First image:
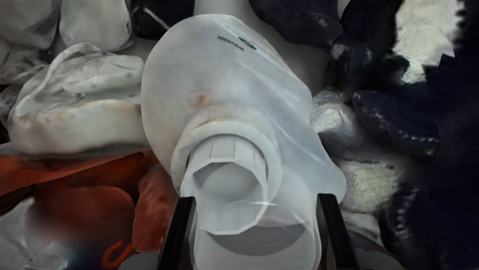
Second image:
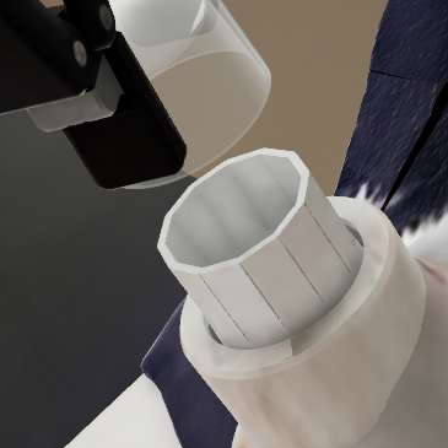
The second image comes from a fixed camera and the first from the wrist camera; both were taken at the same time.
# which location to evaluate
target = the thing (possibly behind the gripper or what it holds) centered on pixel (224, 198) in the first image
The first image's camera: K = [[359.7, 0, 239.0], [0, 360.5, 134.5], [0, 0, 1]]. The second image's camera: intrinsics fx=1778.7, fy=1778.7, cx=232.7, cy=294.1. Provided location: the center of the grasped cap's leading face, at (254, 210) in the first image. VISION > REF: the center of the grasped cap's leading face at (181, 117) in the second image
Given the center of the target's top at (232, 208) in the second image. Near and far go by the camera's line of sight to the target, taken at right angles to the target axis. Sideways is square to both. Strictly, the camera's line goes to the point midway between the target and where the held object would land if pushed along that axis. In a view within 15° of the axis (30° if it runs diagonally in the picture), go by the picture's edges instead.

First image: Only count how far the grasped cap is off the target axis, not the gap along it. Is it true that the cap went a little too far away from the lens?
No

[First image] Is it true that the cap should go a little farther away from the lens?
Yes

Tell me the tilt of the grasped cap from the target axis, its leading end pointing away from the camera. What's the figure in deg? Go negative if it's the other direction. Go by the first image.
-2

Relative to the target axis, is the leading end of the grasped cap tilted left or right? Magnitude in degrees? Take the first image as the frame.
right, 1°

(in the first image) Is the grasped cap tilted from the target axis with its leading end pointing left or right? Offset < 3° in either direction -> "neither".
neither
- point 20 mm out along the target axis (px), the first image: (221, 223)
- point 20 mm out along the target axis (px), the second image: (189, 147)
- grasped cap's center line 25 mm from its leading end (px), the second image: (128, 37)
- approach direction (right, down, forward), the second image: [0.48, 0.66, 0.58]
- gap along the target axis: 0.0194 m
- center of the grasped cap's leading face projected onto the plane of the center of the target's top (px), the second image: (222, 176)
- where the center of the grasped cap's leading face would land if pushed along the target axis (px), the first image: (253, 187)

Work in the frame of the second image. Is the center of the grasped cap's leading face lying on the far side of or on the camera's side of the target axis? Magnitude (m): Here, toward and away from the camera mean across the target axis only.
far side, 0.0140 m

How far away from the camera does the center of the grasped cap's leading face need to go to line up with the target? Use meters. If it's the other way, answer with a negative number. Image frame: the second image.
-0.0140

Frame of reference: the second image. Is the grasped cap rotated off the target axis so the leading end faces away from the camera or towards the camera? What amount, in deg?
away, 2°

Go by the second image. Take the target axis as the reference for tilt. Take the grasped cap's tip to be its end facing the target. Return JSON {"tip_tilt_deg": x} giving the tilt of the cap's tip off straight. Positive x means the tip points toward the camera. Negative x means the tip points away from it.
{"tip_tilt_deg": -2}
